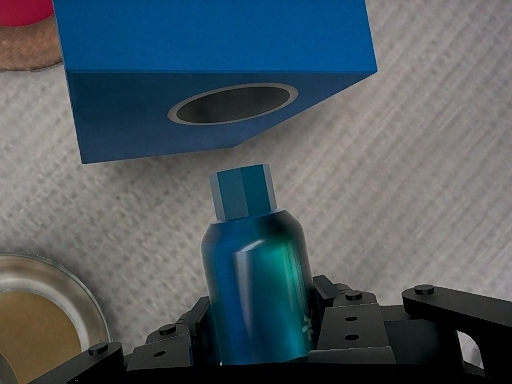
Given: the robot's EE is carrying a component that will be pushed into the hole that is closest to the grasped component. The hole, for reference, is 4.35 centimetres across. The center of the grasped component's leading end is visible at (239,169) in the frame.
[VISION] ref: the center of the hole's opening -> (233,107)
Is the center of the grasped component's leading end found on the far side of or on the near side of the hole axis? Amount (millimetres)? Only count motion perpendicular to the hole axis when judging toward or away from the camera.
Near side, 0.2 mm
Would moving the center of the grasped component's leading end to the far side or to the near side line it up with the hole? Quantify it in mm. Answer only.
Far side, 0.2 mm
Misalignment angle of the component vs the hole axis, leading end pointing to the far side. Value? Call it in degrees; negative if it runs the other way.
-0.5
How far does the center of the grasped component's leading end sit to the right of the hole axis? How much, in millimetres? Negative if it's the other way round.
-2.4
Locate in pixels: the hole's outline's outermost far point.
(235,120)
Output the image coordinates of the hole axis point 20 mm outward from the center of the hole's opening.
(243,159)
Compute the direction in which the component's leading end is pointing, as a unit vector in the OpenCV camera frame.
[-0.18, -0.98, -0.01]
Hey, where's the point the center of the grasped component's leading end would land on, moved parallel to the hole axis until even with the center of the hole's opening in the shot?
(227,108)
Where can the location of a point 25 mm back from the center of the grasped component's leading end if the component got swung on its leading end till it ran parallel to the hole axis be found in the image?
(251,234)
